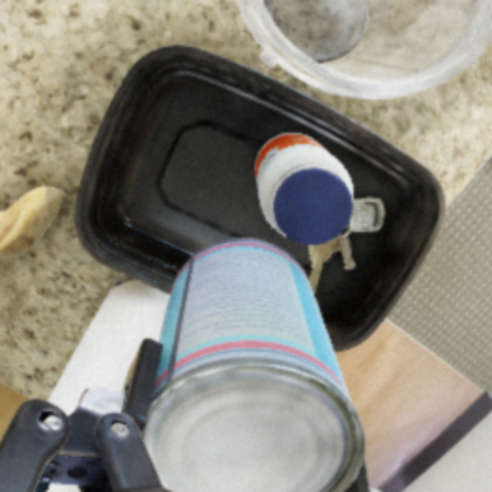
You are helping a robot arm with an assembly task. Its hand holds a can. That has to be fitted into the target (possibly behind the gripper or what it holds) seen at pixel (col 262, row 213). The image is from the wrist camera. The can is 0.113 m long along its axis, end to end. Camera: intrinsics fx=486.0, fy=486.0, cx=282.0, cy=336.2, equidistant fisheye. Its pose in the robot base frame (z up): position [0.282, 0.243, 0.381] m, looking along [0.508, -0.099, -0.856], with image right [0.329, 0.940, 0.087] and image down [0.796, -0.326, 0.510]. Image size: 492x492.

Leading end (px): (241, 303)
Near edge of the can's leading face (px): (234, 237)
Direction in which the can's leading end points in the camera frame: [-0.09, -0.50, 0.86]
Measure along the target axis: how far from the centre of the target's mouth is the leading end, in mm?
Can't tell exactly from this far: probably 68 to 99 mm. A closer look would help.
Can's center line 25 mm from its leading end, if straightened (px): (242, 328)
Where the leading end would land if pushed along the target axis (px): (240, 254)
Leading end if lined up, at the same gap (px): (270, 253)
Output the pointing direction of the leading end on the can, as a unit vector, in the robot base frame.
[0.01, -0.01, -1.00]
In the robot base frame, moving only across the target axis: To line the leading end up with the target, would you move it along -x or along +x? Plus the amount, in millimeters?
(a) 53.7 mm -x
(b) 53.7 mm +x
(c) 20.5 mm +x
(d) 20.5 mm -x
d
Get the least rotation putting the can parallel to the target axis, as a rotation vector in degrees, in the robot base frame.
[1, 1, 0]
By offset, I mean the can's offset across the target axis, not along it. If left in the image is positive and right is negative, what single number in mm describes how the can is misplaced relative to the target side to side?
+16.5 mm
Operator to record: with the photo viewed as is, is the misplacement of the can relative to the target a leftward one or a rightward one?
Leftward
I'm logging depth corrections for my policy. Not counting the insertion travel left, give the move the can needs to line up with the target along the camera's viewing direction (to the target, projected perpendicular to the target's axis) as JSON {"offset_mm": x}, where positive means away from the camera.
{"offset_mm": -26.0}
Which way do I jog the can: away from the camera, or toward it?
toward
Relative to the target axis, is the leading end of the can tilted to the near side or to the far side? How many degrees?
1 degree to the far side
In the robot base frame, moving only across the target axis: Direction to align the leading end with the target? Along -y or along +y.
+y
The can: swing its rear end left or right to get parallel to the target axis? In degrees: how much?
0 degrees
